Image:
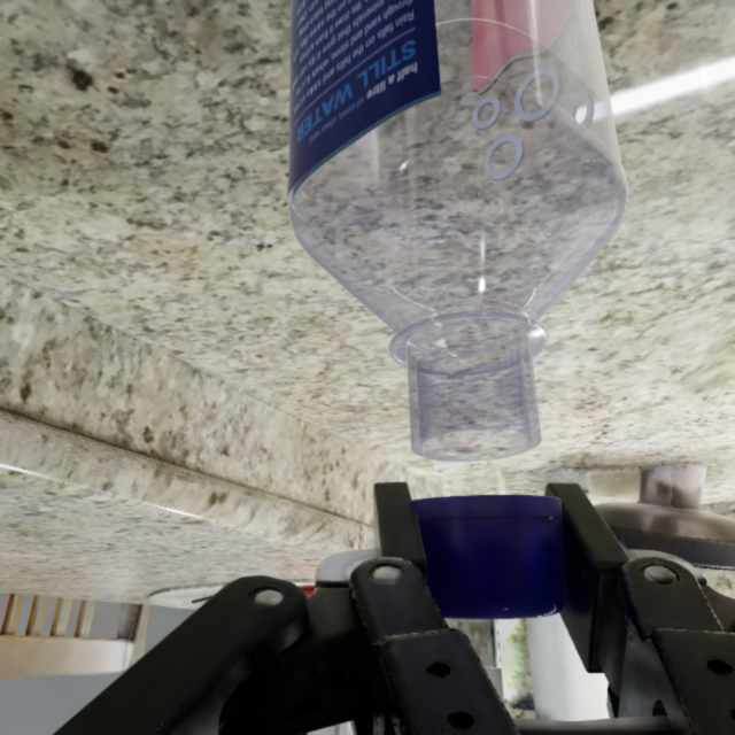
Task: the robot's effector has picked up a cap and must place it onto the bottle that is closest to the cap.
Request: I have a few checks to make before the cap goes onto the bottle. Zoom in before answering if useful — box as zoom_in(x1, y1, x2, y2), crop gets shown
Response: zoom_in(300, 290, 640, 630)
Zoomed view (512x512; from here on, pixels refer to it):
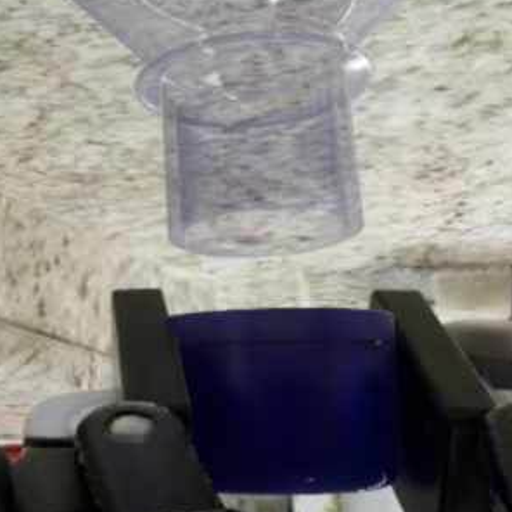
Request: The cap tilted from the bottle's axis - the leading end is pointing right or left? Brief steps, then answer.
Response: Leading end at (274, 317)
20 mm back along its center line: (281, 472)
If it were straight, that would be at (286, 471)
The difference has a component of 5.2 px left
At about 7.8 px/mm, that's 5.2 / 7.8 = 0.7 mm
Its rear end leans asin(0.7 / 20) = 2° that way, so its leading end points right
Final answer: right
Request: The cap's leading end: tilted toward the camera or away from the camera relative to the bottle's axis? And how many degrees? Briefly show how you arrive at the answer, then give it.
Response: If it were straight, the cap would be seen about 79° from end-on
It's seen about 86° from end-on
Its rear end leans 86 - 79 = 7° away from the camera, so its leading end points toward the camera
Final answer: toward, 7 degrees
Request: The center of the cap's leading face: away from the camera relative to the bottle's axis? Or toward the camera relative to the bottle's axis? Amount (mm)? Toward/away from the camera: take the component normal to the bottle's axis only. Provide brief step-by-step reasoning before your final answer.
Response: Leading end at (274, 317), bottle at (265, 232)
Gap along the axis ≈ 9.0 mm
Pushed straight on, it lands at (268, 252)
Its miss has a component of 19.6 px away from the camera
Scale that way ≈ 1.94 px/mm
Offset = 19.6 / 1.94 = 10.1 mm
Final answer: away, 10.1 mm
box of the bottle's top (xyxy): [168, 204, 364, 257]
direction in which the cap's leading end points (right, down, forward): [-0.01, -0.97, 0.24]
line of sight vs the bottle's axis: 75 degrees
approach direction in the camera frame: [-0.03, -0.93, 0.37]
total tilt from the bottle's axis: 7 degrees
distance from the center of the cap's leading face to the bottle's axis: 10.1 mm
